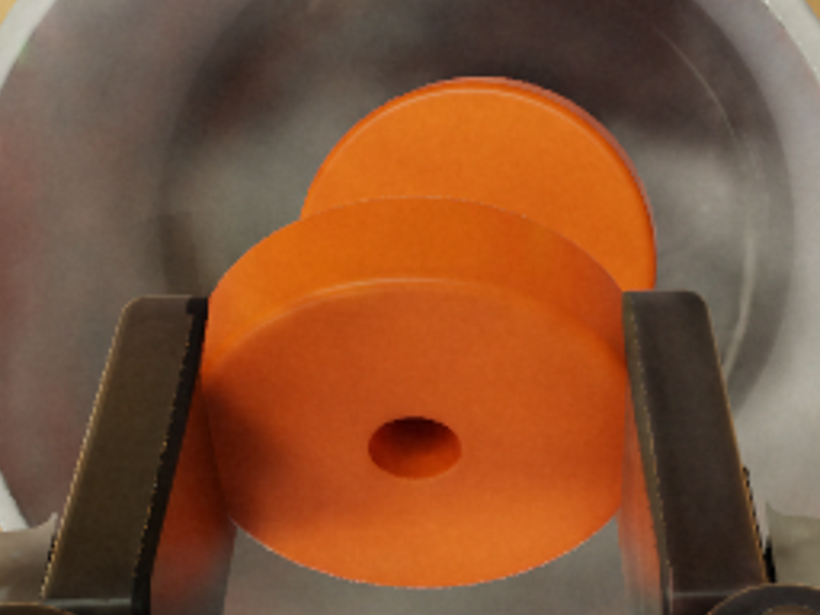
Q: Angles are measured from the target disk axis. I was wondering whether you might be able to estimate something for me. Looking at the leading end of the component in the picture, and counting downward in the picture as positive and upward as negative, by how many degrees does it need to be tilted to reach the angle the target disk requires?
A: +34°

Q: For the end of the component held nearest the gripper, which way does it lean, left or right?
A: right

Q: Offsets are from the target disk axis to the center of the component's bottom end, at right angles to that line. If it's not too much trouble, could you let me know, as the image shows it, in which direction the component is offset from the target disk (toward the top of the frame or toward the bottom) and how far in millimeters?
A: Toward the bottom of the frame, 2.5 mm

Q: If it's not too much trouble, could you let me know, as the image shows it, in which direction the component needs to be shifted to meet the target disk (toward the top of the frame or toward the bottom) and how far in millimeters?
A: Toward the top of the frame, 2.5 mm

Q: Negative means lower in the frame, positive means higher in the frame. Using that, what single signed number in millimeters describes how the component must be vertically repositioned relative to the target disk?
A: +2.5 mm
